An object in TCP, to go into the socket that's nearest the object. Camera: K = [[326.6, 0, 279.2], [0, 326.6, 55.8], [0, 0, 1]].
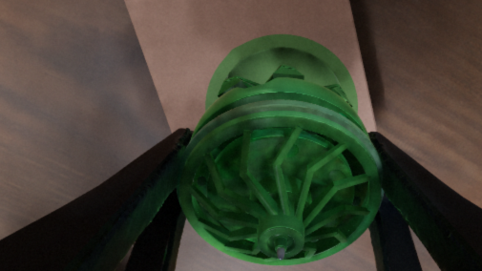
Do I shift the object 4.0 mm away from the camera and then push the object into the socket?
No. Swing the object's back end 11.6° toward the camera, pivoting on its leading end. Then make that move, and guide it straight in.

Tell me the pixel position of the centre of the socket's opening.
(281, 109)

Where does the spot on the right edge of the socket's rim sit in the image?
(345, 110)

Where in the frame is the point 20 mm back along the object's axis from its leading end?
(280, 187)

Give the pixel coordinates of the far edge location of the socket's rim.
(280, 167)

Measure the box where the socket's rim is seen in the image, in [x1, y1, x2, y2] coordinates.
[218, 47, 345, 167]

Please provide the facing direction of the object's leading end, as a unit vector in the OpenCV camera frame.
[0.00, -0.41, 0.91]

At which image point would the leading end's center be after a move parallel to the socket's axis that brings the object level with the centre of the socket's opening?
(280, 99)

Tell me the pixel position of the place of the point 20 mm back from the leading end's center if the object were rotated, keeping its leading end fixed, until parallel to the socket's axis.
(279, 173)
